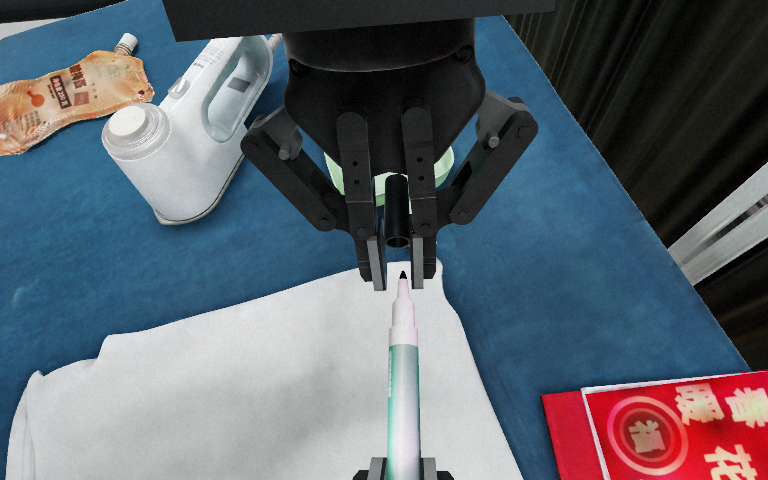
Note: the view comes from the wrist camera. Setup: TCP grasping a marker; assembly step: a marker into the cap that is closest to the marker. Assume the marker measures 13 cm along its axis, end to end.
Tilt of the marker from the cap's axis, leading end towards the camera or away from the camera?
away
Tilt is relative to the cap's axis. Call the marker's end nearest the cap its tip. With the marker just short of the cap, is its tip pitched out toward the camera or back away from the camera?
Back away from the camera
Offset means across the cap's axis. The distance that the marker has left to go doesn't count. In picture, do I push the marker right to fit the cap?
No
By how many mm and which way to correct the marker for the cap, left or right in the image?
2.7 mm left
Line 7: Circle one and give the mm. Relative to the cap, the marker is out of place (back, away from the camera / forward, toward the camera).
Forward, toward the camera, 2.7 mm
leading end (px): (403, 271)
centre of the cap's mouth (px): (397, 242)
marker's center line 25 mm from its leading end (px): (403, 313)
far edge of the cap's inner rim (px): (397, 247)
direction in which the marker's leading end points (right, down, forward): [0.02, -0.84, 0.54]
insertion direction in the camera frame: [-0.01, -0.89, 0.45]
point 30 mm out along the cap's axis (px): (398, 292)
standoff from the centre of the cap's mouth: 19.0 mm
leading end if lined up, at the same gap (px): (398, 273)
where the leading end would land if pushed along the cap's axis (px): (402, 240)
